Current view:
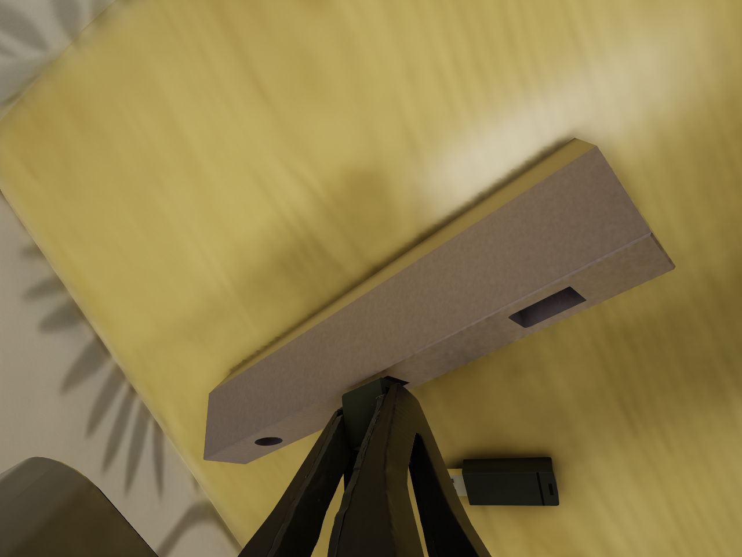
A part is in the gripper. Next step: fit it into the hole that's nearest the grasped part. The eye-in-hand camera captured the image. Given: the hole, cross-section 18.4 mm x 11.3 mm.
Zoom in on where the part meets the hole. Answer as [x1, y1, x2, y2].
[250, 290, 410, 450]
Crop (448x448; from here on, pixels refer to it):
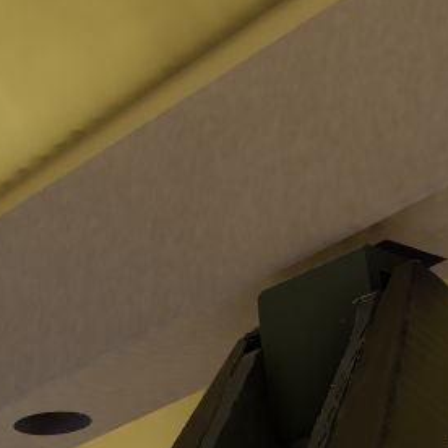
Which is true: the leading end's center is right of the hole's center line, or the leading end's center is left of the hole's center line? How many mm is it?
3.5 mm left
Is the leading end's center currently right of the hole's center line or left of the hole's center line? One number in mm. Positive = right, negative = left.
-3.5
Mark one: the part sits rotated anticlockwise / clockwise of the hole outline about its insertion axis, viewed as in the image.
clockwise
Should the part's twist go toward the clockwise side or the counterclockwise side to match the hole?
counterclockwise
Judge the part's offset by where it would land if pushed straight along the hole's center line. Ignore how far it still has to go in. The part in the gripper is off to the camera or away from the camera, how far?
To the camera, 9.8 mm.
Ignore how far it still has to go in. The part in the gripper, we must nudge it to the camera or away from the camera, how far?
Away from the camera, 9.8 mm.
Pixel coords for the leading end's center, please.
(331, 275)
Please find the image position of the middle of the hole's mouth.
(361, 276)
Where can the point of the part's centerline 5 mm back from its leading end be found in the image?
(338, 318)
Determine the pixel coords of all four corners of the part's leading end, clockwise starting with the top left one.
(252, 291), (362, 242), (411, 260), (303, 306)
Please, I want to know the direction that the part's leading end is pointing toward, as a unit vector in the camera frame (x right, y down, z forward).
[-0.15, -0.81, 0.56]
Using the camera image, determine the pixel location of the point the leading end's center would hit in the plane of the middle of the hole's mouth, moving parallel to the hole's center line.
(328, 248)
